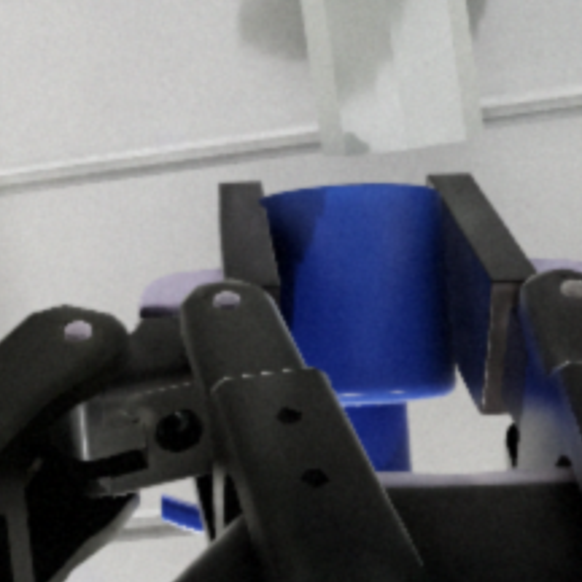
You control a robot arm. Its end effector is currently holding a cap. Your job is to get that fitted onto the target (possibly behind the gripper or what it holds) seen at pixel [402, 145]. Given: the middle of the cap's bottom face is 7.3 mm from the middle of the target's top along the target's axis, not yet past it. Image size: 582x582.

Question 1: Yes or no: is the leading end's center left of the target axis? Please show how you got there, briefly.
Leading end at (345, 198), target at (402, 145)
Gap along the axis ≈ 7.3 mm
Pushed straight on, it lands at (339, 153)
Its miss has a component of 64.1 px left
Scale that way ≈ 6.38 px/mm
Offset = 64.1 / 6.38 = 10.0 mm
So: yes

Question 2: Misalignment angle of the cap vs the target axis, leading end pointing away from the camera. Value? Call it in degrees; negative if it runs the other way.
14

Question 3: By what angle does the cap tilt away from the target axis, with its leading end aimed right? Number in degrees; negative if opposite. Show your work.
Leading end at (345, 198)
30 mm back along its center line: (359, 390)
If it were straight, that would be at (371, 382)
The difference has a component of 11.7 px left
At about 6.4 px/mm, that's 11.7 / 6.4 = 1.8 mm
Its rear end leans asin(1.8 / 30) = 3° that way, so its leading end points right
So: 3

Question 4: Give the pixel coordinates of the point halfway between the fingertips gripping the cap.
(340, 233)
